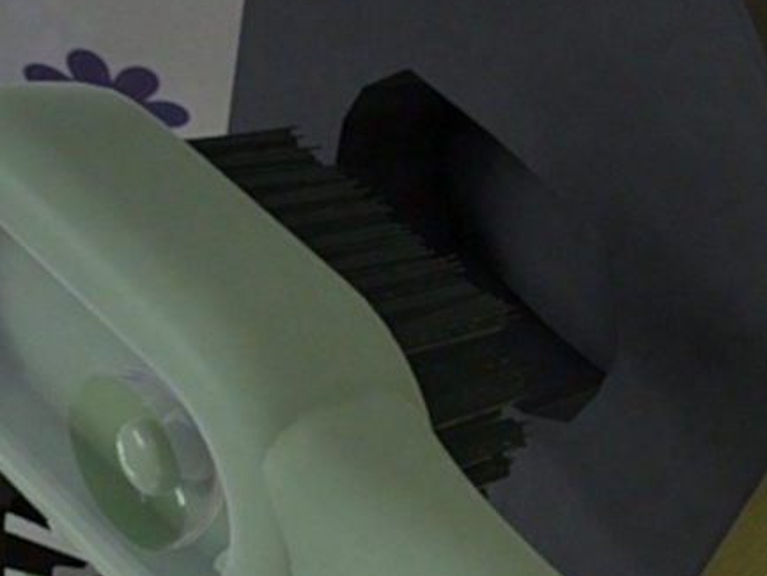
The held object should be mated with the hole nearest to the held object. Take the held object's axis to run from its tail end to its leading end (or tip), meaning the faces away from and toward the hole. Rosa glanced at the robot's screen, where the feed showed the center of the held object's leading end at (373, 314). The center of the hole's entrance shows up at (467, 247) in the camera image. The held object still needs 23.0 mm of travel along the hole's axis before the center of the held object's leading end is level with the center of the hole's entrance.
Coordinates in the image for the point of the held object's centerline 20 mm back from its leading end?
(236, 347)

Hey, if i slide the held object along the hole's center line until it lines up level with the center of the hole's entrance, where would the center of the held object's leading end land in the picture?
(506, 281)

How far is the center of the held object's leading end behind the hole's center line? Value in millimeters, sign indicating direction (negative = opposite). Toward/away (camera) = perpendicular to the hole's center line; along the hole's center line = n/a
-6.3

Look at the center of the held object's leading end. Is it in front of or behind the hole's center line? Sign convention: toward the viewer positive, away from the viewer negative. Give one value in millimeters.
+6.3

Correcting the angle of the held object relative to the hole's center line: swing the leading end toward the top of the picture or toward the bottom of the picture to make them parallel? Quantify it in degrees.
0.3° up

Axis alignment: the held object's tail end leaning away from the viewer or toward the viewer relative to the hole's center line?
Toward

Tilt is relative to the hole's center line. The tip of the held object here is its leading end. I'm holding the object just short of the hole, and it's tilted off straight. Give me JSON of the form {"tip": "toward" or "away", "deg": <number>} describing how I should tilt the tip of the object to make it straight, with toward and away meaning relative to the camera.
{"tip": "toward", "deg": 5.4}
